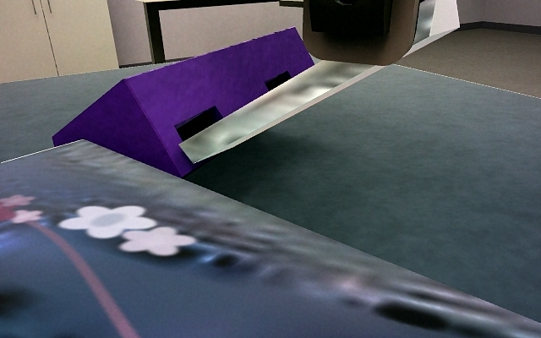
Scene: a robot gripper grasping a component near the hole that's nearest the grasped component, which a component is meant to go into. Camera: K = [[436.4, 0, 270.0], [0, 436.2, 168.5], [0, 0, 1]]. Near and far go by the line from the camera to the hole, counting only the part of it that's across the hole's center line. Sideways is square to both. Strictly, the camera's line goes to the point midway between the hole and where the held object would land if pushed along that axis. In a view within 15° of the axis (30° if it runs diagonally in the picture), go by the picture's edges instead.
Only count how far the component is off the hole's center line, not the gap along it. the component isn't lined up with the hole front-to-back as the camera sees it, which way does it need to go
back, away from the camera
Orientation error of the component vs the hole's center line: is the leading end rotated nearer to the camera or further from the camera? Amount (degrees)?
1° nearer
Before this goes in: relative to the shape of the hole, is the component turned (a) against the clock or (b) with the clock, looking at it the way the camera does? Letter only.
b
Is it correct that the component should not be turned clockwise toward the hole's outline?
Yes
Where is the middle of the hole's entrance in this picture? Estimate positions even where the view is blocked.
[203, 127]
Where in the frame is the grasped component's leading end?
[203, 147]
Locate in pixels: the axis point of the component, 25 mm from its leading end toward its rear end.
[261, 115]
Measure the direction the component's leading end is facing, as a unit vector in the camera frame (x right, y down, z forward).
[-0.74, 0.34, 0.58]
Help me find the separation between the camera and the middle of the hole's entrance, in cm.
14.6 cm
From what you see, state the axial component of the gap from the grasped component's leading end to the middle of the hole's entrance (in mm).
2
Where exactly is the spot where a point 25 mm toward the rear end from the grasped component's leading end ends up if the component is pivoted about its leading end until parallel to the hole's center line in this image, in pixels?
[261, 116]
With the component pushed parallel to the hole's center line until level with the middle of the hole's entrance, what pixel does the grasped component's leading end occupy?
[200, 149]
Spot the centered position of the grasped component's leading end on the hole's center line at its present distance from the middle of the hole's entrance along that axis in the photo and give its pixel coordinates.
[207, 125]
